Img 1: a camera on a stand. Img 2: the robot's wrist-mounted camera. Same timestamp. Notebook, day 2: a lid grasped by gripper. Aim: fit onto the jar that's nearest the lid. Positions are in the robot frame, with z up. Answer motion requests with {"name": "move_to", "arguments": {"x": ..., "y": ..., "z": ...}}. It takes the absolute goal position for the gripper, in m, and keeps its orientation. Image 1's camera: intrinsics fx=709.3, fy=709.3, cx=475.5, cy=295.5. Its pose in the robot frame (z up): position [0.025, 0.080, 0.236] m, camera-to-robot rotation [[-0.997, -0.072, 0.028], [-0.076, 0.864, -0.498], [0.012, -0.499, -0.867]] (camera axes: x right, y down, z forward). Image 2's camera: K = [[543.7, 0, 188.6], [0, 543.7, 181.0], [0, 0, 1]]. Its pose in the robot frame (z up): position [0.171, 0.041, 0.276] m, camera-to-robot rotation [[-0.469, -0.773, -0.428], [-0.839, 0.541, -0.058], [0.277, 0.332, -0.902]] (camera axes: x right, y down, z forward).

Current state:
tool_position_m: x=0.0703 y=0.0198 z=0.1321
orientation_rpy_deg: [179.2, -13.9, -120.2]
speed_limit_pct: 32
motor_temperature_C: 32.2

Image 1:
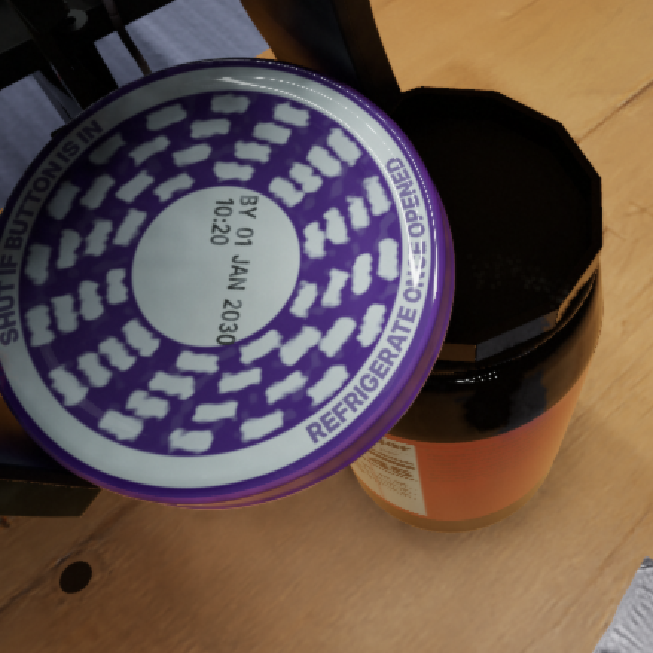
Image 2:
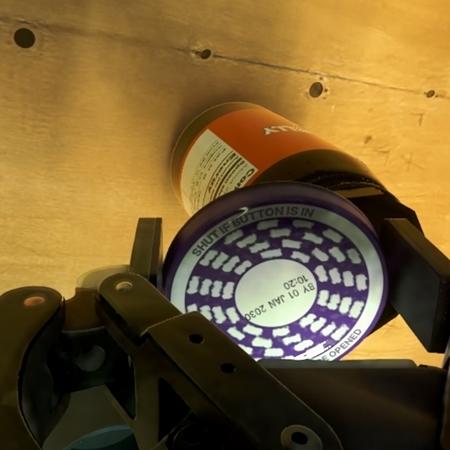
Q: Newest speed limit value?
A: 32%
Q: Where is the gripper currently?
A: x=0.0703 y=0.0198 z=0.1321
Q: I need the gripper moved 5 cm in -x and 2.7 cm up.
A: {"name": "move_to", "arguments": {"x": 0.0203, "y": 0.0198, "z": 0.1591}}
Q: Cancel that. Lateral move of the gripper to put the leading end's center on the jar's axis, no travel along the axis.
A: {"name": "move_to", "arguments": {"x": 0.0415, "y": -0.0082, "z": 0.1321}}
